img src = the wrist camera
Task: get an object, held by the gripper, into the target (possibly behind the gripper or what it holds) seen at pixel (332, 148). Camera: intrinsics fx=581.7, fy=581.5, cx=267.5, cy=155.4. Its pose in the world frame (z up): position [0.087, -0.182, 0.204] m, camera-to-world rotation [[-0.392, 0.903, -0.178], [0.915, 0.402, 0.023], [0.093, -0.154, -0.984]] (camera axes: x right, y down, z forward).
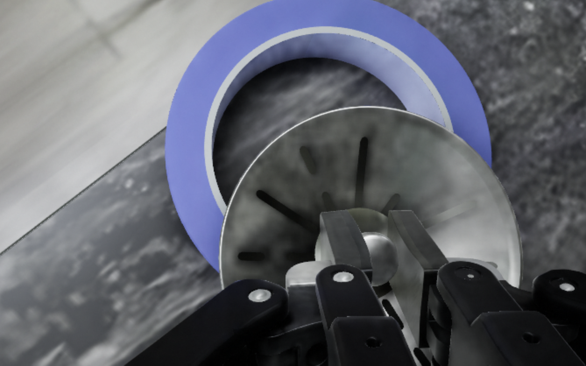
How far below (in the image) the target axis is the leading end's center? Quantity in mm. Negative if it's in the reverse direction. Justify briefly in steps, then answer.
Leading end at (360, 253), target at (332, 148)
Gap along the axis ≈ 3.1 mm
Pushed straight in, it lands at (357, 253)
Its miss has a component of 105.3 px toward the bottom of the picture
Scale that way ≈ 3.19 px/mm
Offset = 105.3 / 3.19 = 33.0 mm
Answer: 33.0
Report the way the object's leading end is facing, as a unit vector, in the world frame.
[-0.04, 0.03, -1.00]
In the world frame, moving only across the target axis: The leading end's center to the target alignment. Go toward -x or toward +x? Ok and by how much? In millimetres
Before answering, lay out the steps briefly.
Move to the right ≈ -7.3 mm, along [-0.39, 0.92, 0.00]
Move toward the bottom of the picture ≈ -33.0 mm, along [0.92, 0.39, 0.00]
x: -7.3 × -0.39 + -33.0 × 0.92 = -27.5 mm
Answer: 27.5 mm -x
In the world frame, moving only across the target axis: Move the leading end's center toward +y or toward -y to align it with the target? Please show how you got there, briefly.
Move to the right ≈ -7.3 mm, along [-0.39, 0.92, 0.00]
Move toward the bottom of the picture ≈ -33.0 mm, along [0.92, 0.39, 0.00]
y: -7.3 × 0.92 + -33.0 × 0.39 = -19.6 mm
Answer: -y
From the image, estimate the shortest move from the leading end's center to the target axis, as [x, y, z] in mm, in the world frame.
[-27.4, -19.7, 0.0]
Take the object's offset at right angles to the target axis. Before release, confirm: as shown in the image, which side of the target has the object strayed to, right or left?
Right
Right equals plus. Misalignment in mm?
7.3 mm
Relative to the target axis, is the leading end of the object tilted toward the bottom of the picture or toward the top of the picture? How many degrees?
1° up
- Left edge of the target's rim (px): (210, 146)
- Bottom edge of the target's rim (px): (334, 271)
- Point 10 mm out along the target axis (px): (339, 142)
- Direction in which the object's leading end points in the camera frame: [-0.05, 0.13, 0.99]
